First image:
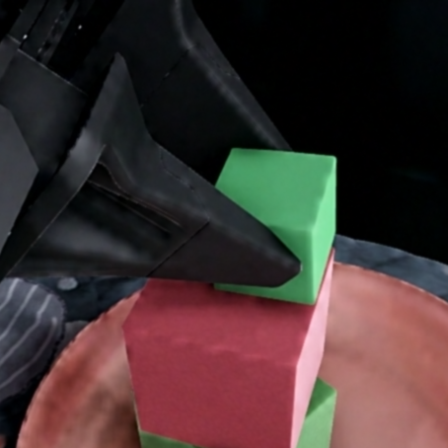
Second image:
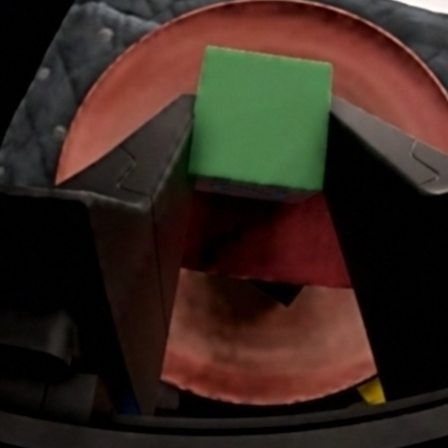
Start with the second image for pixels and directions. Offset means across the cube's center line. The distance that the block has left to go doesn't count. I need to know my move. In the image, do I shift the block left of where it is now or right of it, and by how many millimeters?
Right of it, 6 mm

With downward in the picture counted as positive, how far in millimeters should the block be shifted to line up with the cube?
+12 mm

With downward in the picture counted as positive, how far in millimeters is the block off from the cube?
-12 mm

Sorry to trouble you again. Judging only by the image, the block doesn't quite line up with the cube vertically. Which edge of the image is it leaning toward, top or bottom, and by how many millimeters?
Top, 12 mm

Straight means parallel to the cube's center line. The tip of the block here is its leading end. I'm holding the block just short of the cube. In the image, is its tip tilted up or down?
Up

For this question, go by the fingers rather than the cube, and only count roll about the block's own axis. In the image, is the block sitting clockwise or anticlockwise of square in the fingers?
clockwise

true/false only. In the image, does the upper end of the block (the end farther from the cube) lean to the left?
false
